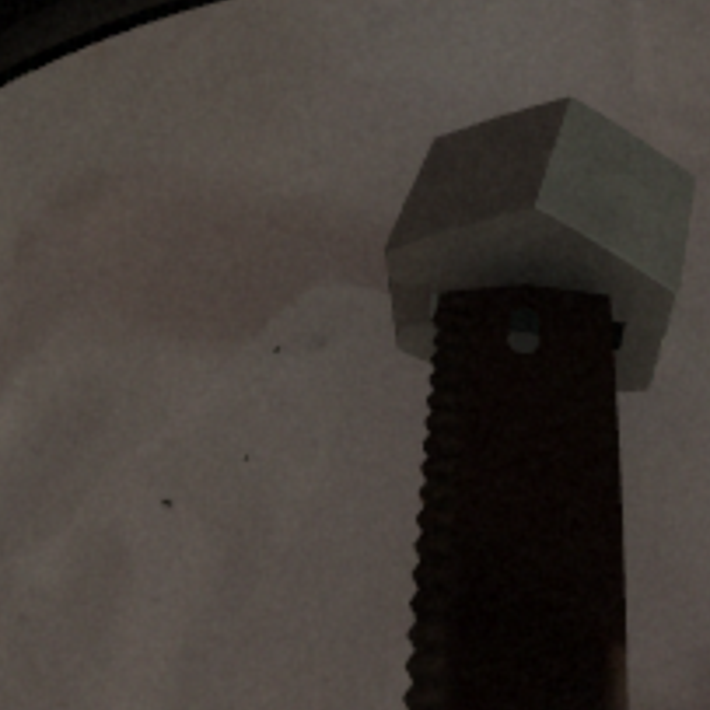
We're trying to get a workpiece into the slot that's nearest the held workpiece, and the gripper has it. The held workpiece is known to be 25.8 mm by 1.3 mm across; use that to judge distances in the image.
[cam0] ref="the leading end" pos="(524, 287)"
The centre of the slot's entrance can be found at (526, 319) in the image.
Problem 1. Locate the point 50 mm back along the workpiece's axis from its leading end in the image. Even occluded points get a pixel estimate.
(520, 541)
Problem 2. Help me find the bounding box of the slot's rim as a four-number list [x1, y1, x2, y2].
[429, 293, 625, 349]
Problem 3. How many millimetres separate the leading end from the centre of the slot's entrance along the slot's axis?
2 mm
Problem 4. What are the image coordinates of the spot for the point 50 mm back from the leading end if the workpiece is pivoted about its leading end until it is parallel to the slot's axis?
(455, 548)
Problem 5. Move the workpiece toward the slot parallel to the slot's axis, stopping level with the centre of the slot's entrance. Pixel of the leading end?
(526, 280)
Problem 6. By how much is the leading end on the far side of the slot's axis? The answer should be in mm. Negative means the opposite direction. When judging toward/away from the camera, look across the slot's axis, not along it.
-9
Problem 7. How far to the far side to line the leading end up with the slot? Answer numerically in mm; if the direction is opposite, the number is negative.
9
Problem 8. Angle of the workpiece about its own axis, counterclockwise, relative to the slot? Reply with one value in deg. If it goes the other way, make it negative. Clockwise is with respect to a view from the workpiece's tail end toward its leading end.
2.5
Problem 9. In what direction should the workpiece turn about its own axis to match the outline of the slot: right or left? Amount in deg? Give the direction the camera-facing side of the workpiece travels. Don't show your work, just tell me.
right, 2.5°
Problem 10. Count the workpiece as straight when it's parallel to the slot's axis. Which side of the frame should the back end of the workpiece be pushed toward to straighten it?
Left
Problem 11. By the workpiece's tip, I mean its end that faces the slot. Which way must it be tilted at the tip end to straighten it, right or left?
right
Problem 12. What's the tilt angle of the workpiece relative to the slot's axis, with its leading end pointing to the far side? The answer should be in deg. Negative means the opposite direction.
5.3
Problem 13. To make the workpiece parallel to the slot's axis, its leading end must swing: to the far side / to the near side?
near side
